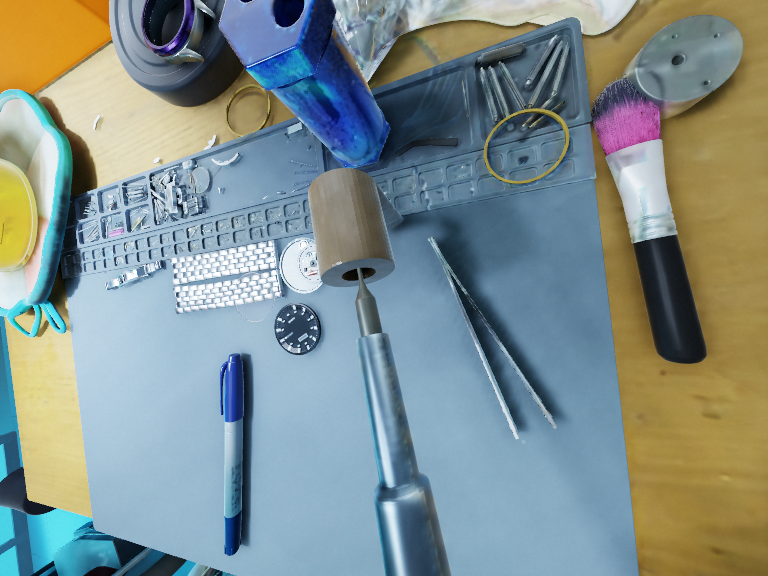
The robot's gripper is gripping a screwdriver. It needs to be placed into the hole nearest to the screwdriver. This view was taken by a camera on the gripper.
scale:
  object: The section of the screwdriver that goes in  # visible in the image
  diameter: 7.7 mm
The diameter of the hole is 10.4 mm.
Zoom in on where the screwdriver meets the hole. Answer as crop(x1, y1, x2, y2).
crop(250, 150, 470, 370)
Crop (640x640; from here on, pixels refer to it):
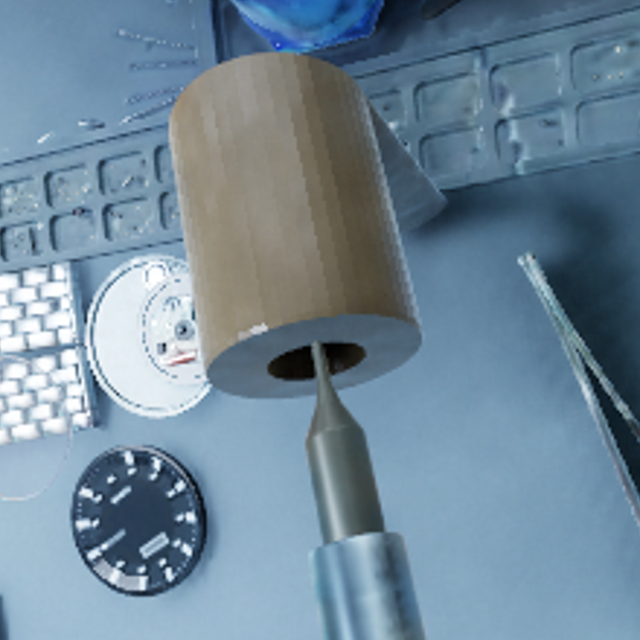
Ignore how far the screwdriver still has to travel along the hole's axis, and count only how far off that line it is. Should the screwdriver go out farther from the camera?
Yes
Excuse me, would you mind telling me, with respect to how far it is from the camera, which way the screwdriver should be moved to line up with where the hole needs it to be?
Farther from the camera
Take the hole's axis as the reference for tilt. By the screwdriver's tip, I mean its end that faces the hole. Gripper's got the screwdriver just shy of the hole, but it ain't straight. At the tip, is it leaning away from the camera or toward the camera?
Away
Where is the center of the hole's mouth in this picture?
(317, 362)
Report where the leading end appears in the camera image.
(316, 343)
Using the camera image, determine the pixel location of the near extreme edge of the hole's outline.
(313, 344)
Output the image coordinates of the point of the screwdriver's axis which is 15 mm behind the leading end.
(348, 505)
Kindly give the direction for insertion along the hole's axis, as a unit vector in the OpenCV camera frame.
[-0.21, -0.94, 0.27]
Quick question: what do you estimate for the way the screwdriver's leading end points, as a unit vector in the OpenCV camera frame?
[-0.21, -0.91, 0.36]
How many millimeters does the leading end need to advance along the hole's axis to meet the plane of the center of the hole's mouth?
1.7 mm
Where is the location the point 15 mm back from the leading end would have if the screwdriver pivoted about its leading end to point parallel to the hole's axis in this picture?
(349, 508)
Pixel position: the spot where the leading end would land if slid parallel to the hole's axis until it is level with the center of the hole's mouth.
(313, 325)
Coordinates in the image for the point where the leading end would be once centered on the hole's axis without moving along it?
(320, 377)
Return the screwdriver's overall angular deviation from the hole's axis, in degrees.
5.5 deg
